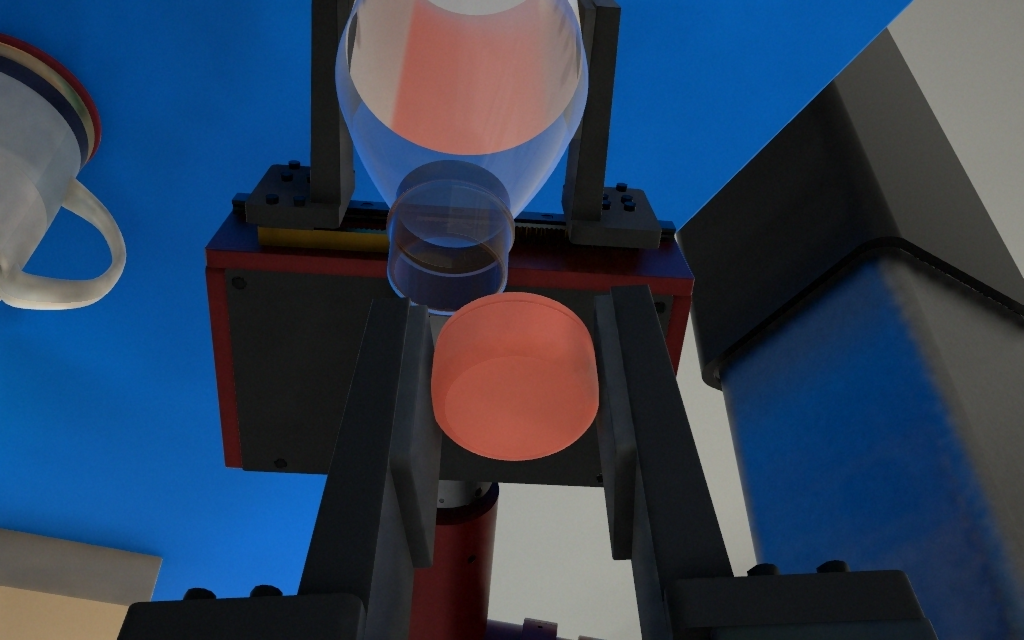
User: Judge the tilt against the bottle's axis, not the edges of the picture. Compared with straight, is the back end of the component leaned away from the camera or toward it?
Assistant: Toward the camera

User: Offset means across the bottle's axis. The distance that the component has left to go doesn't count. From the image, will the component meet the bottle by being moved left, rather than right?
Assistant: Yes

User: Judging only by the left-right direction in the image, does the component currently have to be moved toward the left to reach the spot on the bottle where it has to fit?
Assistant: Yes

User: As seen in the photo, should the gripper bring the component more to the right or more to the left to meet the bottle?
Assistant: It should bring it more to the left.

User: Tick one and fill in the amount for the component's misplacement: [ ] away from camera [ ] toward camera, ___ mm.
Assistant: Toward camera, 5.3 mm

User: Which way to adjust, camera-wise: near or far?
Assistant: Far.
